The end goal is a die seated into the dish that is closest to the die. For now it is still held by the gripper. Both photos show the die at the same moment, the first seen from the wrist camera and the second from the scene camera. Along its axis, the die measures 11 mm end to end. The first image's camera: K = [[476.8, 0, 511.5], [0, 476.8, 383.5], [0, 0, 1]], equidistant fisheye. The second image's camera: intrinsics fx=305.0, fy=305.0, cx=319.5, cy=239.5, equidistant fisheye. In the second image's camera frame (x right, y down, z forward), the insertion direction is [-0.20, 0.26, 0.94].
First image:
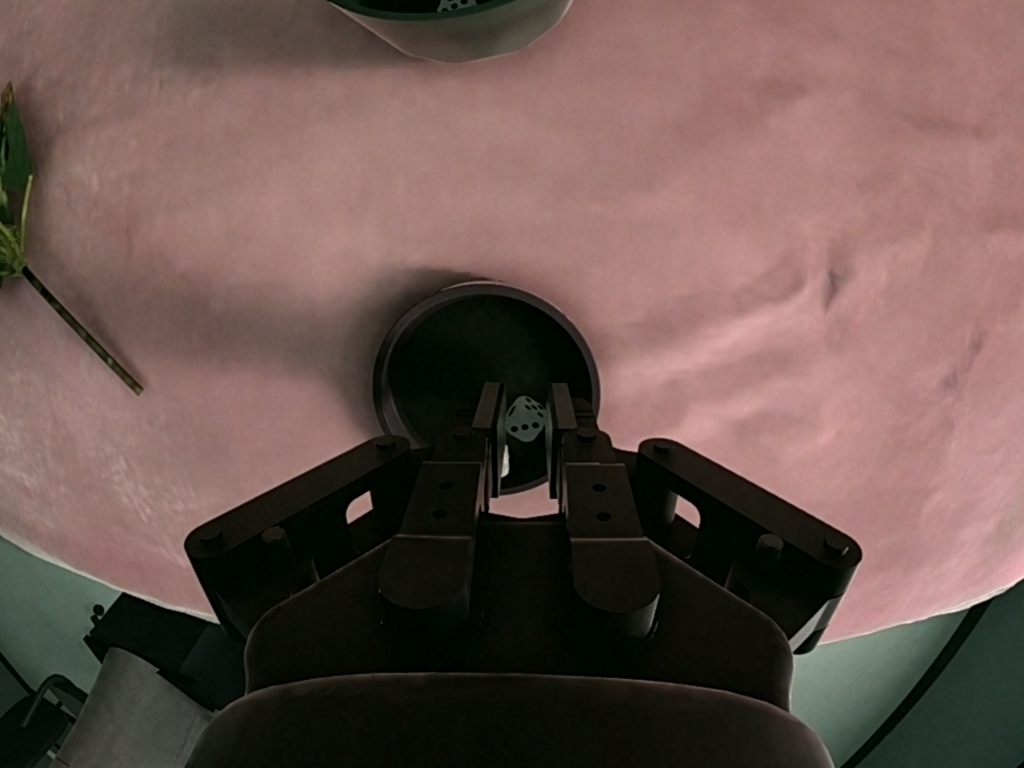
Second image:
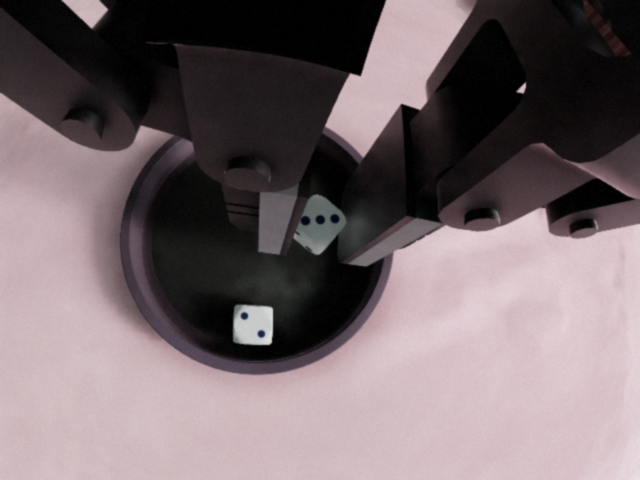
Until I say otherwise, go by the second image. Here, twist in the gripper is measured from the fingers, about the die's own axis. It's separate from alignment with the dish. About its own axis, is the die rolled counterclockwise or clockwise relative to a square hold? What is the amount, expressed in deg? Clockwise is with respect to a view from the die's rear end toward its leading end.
Clockwise, 33°
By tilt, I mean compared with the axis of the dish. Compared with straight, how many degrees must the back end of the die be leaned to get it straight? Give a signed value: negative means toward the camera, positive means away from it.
+5°
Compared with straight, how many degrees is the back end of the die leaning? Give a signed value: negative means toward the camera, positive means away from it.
-5°
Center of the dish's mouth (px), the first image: (484, 400)
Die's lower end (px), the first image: (525, 411)
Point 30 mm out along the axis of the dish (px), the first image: (474, 440)
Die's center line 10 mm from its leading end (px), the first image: (525, 426)
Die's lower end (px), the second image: (312, 229)
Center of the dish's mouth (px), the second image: (257, 223)
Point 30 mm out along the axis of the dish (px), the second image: (259, 174)
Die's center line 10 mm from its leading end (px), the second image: (319, 220)
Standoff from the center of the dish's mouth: 6.0 mm
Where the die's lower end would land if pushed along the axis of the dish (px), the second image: (309, 235)
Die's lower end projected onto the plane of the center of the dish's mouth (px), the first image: (526, 403)
